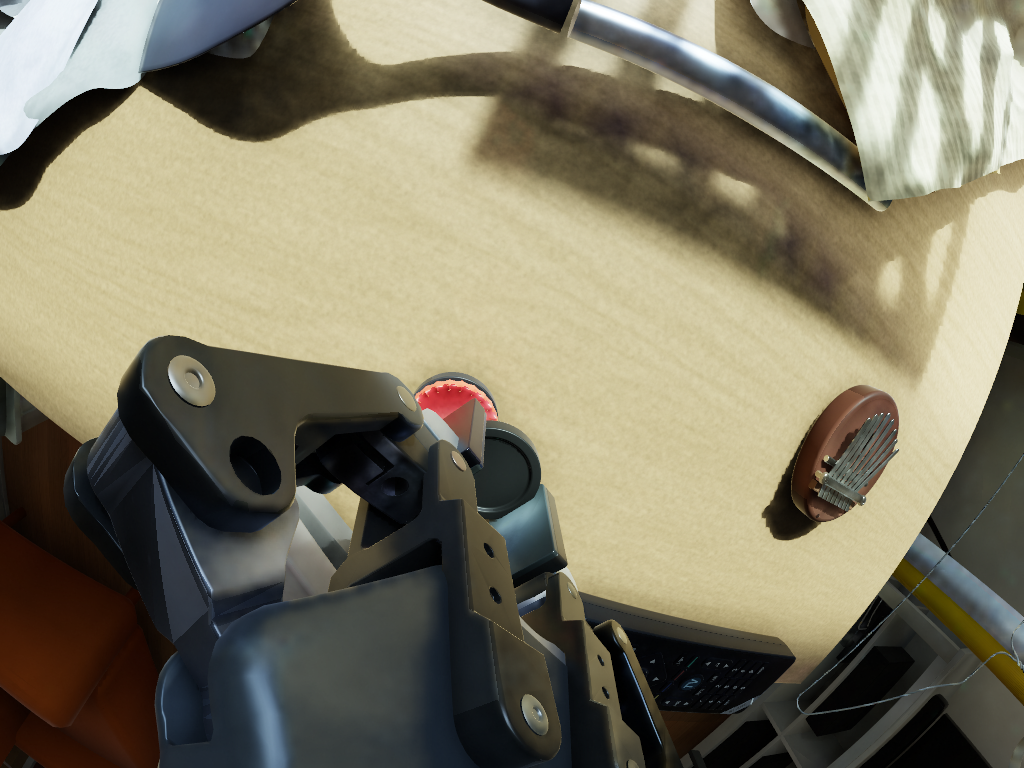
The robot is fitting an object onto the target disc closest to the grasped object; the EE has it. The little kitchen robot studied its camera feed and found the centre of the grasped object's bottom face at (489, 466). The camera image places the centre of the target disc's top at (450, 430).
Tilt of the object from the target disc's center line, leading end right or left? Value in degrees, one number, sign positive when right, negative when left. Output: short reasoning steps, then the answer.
Leading end at (489, 466)
10 mm back along its center line: (488, 481)
If it were straight, that would be at (490, 481)
The difference has a component of 2.1 px left
At about 3.37 px/mm, that's 2.1 / 3.37 = 0.6 mm
Its tail end leans asin(0.6 / 10) = 3° that way, so its leading end points right
Final answer: 3

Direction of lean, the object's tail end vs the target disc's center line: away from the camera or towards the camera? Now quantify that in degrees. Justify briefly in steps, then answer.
If it were straight, the object would be seen about 26° from end-on
It's seen about 27° from end-on
Its tail end leans 27 - 26 = 1° away from the camera, so its leading end points towards the camera
Final answer: 1 degree away

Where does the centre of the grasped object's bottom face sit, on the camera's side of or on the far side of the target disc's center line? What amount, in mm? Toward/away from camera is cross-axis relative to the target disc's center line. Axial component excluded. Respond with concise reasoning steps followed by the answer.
Leading end at (489, 466), target disc at (450, 430)
Gap along the axis ≈ 10.3 mm
Pushed straight on, it lands at (488, 453)
Its miss has a component of 22.3 px away from the camera
Scale that way ≈ 2.75 px/mm
Offset = 22.3 / 2.75 = 8.1 mm
Final answer: 8.1 mm to the far side

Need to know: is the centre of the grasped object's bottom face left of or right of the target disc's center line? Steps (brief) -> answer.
Leading end at (489, 466), target disc at (450, 430)
Gap along the axis ≈ 10.3 mm
Pushed straight on, it lands at (488, 453)
Its miss has a component of 37.5 px right
Scale that way ≈ 2.99 px/mm
Offset = 37.5 / 2.99 = 12.5 mm
Final answer: right
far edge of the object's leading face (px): (488, 509)
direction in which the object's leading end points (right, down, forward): [-0.02, -0.28, 0.96]
